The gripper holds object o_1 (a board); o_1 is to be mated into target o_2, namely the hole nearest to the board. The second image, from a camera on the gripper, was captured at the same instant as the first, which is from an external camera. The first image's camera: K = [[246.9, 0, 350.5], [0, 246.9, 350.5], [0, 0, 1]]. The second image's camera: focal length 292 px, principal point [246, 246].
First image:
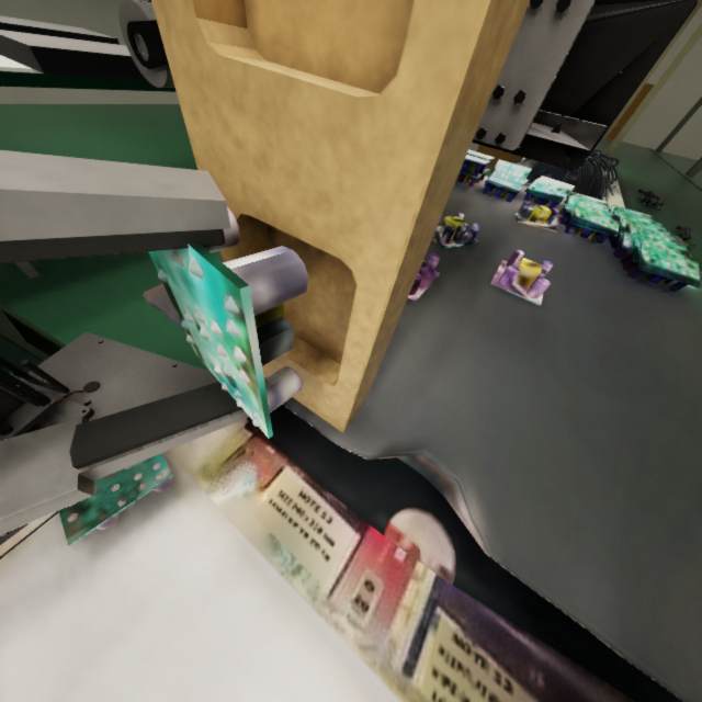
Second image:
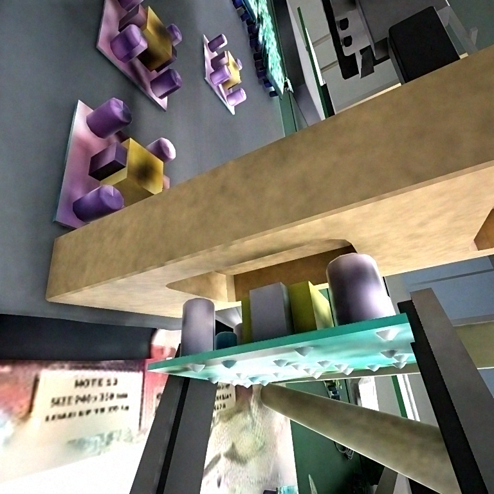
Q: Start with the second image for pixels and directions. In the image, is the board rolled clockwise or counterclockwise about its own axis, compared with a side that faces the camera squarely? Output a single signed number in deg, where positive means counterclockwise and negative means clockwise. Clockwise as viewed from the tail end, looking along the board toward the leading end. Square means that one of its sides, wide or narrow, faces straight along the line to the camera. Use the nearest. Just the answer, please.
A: 19.0

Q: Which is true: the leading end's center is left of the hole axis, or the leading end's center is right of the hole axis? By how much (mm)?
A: Right, 4.1 mm

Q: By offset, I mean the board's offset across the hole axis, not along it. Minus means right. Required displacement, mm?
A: 4.1 mm

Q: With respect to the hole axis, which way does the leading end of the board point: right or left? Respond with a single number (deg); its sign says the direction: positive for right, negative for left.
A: 1.0

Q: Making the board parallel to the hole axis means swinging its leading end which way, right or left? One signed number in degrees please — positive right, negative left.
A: -1.0

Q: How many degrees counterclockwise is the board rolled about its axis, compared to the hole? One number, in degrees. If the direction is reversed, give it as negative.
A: -0.3

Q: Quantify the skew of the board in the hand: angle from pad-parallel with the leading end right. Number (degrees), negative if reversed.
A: 0.1

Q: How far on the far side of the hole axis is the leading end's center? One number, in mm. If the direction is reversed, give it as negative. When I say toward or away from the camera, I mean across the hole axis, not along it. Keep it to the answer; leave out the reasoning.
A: -5.1

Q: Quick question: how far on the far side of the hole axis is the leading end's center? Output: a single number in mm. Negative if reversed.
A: -5.1

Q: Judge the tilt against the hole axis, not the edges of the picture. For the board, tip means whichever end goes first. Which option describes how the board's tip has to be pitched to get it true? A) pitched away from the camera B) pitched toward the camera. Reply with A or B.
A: B

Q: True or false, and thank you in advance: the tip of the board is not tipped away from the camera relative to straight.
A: False
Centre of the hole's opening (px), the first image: [294, 315]
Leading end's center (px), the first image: [266, 309]
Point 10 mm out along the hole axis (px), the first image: [270, 333]
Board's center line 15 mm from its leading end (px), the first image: [213, 332]
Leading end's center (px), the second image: [288, 299]
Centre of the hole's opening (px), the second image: [270, 279]
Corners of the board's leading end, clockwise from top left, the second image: [175, 300], [371, 244], [390, 299], [242, 330]
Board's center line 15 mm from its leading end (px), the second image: [296, 359]
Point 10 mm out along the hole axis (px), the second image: [275, 313]
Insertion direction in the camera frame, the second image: [-0.10, -0.92, 0.37]
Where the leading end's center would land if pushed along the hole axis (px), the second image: [284, 272]
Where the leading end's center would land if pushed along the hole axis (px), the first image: [284, 296]

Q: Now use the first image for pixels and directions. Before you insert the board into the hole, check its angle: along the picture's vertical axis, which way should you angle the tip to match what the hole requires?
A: Up

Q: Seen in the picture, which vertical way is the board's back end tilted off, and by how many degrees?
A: Up, 9.1°

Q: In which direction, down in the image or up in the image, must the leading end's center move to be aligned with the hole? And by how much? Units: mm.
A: Down, 6.1 mm

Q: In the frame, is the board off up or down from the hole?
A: up
